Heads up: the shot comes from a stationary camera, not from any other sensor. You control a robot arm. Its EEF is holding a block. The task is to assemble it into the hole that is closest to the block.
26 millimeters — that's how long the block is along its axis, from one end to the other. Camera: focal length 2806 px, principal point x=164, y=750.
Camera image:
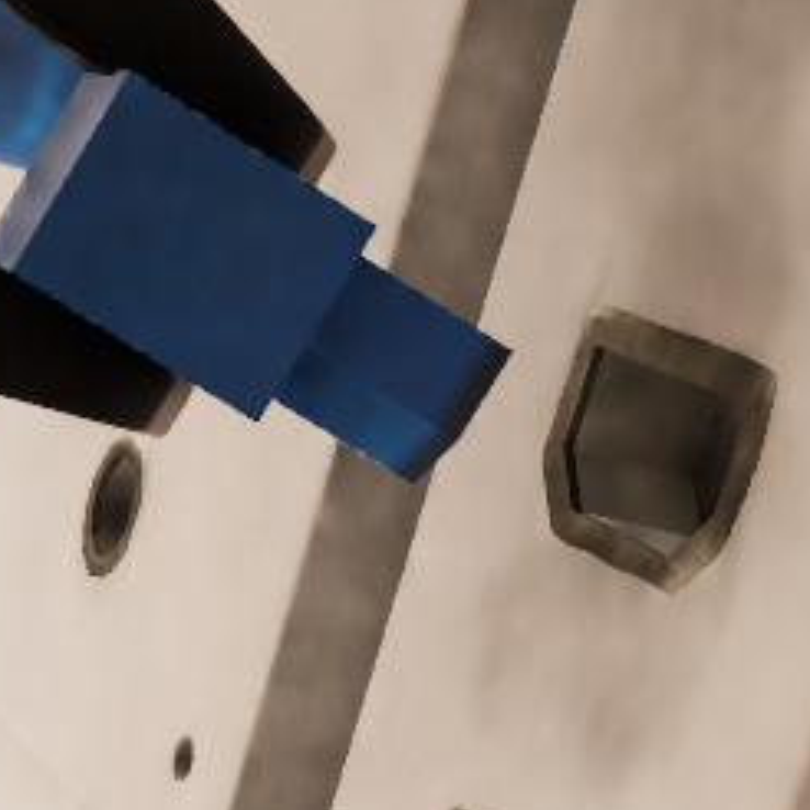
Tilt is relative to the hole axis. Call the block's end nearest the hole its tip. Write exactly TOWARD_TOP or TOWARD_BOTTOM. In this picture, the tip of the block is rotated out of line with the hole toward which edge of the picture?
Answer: TOWARD_BOTTOM

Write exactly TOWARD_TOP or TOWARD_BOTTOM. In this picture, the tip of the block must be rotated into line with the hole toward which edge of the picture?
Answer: TOWARD_TOP

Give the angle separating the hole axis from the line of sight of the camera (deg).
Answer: 59°

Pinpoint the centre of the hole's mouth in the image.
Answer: x=643, y=453

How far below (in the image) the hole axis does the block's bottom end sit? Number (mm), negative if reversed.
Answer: 0

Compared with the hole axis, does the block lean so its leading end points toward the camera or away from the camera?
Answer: Toward

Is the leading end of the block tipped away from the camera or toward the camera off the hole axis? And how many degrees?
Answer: Toward, 12°

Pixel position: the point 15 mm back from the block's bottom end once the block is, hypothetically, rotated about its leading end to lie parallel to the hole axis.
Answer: x=194, y=347

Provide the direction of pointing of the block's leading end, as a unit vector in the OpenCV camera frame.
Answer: [0.84, 0.48, 0.23]

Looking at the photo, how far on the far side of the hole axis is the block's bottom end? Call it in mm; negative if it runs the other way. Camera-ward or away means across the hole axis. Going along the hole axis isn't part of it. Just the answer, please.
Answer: 0

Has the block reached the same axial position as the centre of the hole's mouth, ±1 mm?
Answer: No

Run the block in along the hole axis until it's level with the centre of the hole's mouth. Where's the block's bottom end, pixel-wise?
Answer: x=645, y=457

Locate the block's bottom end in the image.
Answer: x=432, y=405
